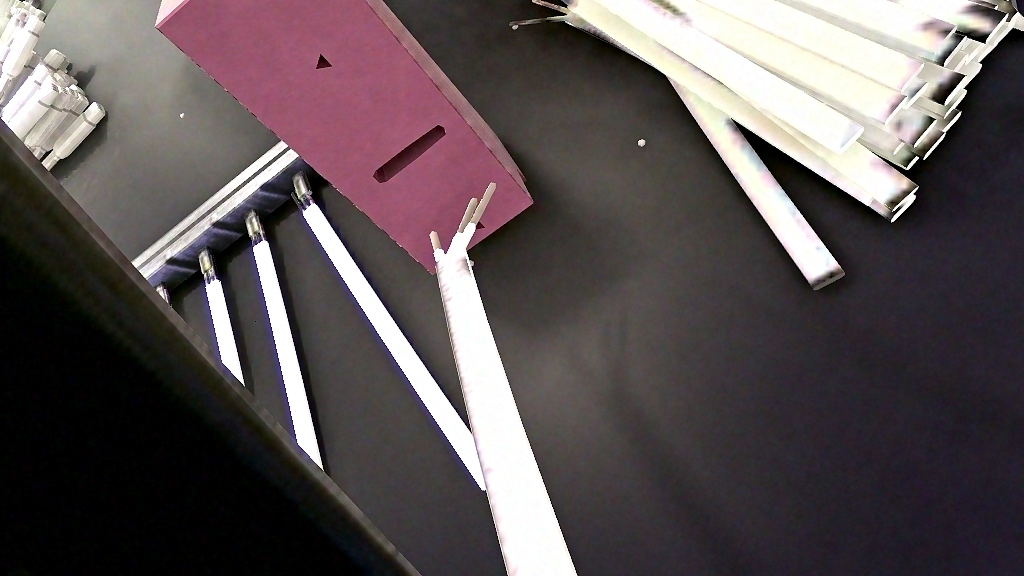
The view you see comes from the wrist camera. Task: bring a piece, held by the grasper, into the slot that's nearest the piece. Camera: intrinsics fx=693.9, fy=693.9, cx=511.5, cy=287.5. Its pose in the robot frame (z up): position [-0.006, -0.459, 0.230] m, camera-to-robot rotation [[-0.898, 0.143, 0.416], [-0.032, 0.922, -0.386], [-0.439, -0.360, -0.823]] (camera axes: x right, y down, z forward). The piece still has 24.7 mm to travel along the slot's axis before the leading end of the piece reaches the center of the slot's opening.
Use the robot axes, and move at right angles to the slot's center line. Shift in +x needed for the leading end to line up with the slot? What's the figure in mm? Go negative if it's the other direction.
6.3
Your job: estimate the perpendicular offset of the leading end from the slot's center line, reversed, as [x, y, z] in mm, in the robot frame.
[6.3, 0.6, 9.4]
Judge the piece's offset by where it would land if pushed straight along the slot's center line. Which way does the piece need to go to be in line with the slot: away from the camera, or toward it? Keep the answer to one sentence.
It needs to go toward the camera.
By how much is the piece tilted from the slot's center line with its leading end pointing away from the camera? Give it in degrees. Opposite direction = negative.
14
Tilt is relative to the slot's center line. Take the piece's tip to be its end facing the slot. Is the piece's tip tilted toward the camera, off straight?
No.
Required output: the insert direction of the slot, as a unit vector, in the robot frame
[0.45, -0.86, -0.24]
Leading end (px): (463, 210)
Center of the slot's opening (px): (409, 154)
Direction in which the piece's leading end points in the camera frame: [-0.21, -0.45, 0.87]
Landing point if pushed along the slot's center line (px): (445, 163)
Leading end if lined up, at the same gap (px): (424, 200)
